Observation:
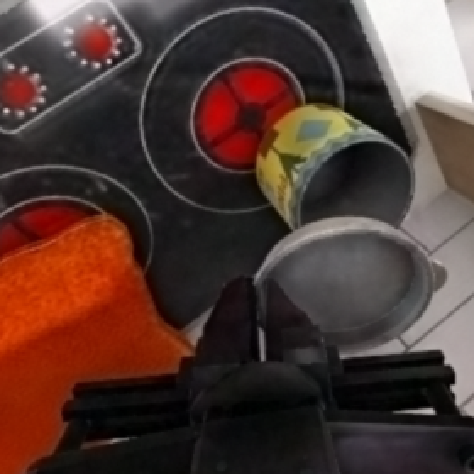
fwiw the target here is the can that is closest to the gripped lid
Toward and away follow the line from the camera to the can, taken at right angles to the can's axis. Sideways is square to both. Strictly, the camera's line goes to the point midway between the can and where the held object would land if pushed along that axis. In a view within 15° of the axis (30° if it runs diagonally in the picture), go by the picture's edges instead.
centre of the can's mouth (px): (358, 201)
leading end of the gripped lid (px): (338, 277)
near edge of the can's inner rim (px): (323, 162)
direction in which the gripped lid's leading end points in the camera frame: [-0.08, -0.51, 0.86]
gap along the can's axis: 37.4 mm
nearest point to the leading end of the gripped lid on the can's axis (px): (409, 245)
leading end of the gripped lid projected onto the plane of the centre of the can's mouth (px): (296, 225)
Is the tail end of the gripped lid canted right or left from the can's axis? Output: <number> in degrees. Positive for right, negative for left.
-20
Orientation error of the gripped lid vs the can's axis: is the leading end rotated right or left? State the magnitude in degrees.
right, 20°
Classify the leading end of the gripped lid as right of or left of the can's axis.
left
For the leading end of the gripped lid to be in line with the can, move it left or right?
right
